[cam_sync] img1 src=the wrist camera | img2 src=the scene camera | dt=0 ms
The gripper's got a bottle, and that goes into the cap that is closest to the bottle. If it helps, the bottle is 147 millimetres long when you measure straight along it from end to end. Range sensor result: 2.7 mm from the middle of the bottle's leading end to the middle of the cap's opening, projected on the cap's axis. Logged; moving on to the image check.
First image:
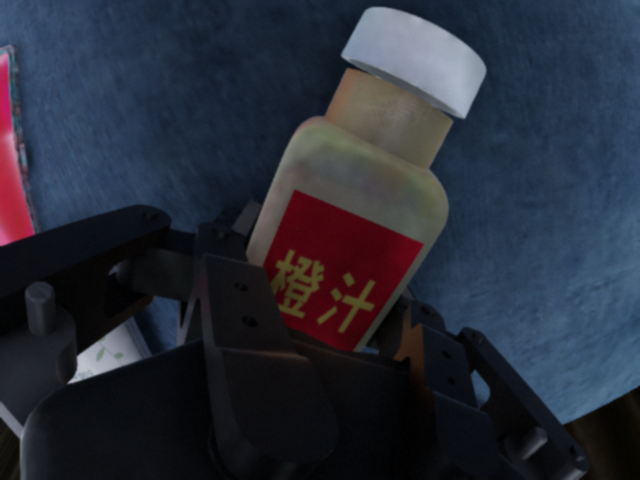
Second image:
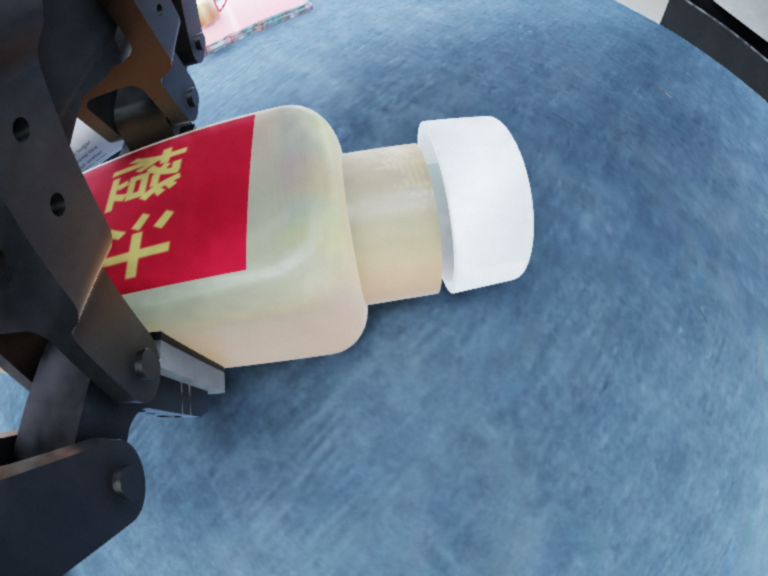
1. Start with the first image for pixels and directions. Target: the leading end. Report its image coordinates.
x=400, y=94
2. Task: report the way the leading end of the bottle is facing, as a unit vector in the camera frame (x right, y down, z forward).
[0.40, -0.82, -0.41]
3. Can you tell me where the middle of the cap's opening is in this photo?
x=403, y=85
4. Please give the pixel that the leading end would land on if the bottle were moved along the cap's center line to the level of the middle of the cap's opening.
x=404, y=86
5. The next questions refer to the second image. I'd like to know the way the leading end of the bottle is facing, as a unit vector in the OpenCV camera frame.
[0.99, -0.16, 0.01]
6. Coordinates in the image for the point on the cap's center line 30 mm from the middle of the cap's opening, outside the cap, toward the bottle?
x=305, y=232
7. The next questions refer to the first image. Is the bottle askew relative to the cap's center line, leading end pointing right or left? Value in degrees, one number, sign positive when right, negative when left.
-0.7
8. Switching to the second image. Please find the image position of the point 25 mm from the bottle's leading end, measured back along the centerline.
x=317, y=236
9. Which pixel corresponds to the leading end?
x=424, y=218
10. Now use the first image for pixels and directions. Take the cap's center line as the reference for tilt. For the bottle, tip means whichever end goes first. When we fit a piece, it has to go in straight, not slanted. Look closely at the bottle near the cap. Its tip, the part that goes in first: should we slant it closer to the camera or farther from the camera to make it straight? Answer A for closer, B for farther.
A
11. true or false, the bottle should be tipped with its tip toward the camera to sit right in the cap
true
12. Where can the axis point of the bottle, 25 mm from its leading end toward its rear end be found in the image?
x=364, y=167
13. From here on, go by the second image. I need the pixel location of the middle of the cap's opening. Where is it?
x=435, y=207
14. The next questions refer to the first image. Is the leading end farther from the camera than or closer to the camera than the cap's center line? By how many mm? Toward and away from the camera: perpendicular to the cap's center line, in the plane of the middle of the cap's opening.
2.6 mm farther
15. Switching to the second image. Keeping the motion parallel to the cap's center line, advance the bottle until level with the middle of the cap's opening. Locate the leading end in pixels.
x=435, y=216
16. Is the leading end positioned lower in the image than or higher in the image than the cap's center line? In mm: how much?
2.1 mm lower
